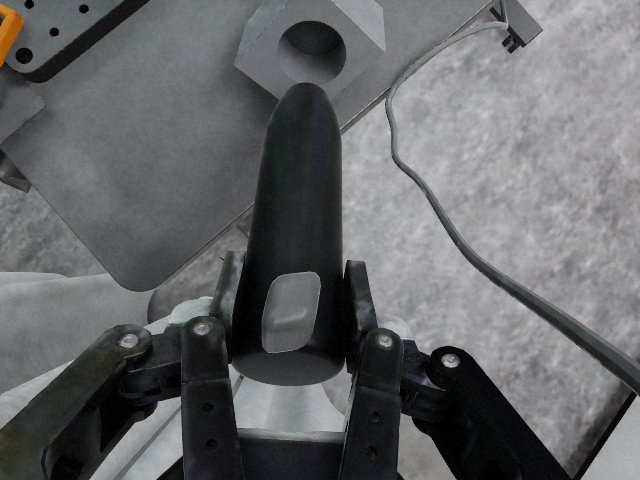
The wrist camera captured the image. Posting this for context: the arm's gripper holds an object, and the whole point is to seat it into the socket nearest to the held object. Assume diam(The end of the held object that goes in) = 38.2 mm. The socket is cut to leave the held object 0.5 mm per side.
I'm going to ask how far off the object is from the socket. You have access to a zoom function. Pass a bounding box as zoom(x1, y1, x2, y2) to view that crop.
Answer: zoom(130, 0, 490, 360)
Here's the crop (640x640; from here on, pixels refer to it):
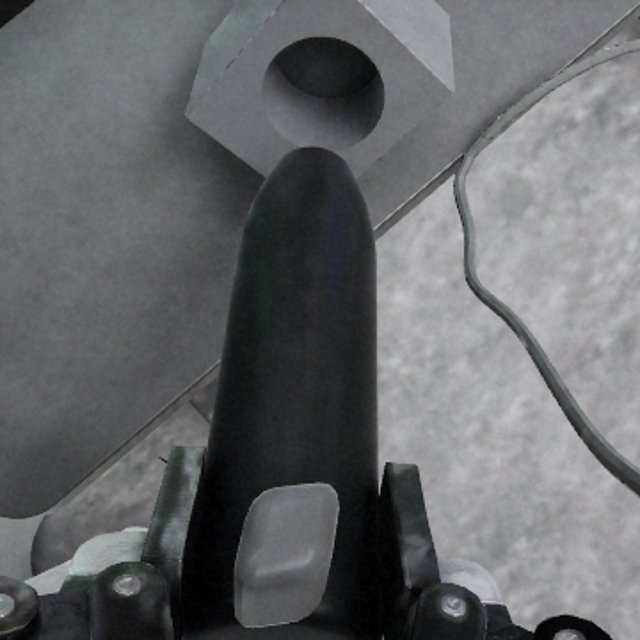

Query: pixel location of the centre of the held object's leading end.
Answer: [313, 179]

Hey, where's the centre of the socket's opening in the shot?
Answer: [323, 97]

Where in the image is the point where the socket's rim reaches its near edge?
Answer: [329, 37]

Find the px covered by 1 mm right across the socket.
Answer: 3.2

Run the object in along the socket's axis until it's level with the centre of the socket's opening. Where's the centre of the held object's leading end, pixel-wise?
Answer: [319, 127]

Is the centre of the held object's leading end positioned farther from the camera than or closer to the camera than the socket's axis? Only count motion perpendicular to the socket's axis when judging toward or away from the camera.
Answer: Farther

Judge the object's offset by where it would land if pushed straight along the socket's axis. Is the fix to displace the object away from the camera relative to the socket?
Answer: No

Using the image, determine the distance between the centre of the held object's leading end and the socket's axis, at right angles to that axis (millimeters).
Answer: 10.5 mm
